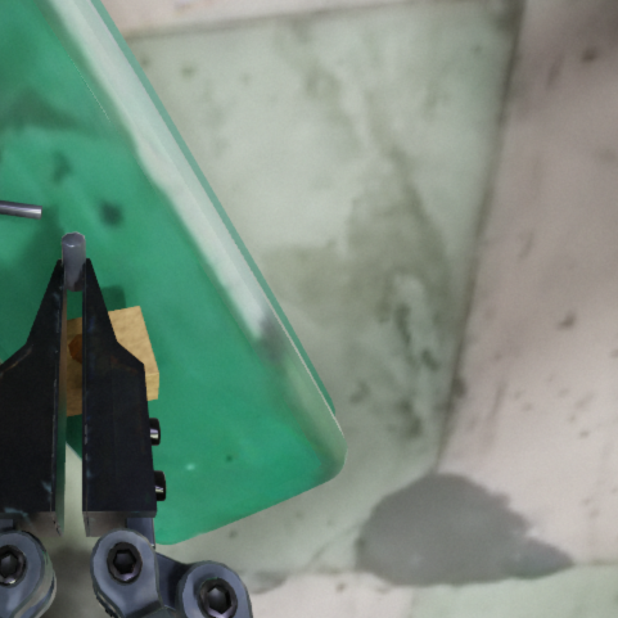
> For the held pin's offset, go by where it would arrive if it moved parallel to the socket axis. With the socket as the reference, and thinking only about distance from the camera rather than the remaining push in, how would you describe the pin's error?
Further from the camera than the target
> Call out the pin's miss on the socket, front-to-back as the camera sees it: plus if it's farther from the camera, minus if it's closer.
+2.7 mm
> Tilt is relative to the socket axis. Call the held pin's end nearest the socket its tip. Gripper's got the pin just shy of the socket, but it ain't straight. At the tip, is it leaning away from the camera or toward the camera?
Toward
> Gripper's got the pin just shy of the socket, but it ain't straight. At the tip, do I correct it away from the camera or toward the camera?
Away
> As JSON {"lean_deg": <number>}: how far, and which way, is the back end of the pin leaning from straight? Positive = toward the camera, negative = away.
{"lean_deg": -5}
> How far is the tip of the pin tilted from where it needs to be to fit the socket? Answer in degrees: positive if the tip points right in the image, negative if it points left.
-5°
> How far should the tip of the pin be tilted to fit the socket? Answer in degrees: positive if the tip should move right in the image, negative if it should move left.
+5°
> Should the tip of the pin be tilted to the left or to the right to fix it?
The tip should be tilted to the right.
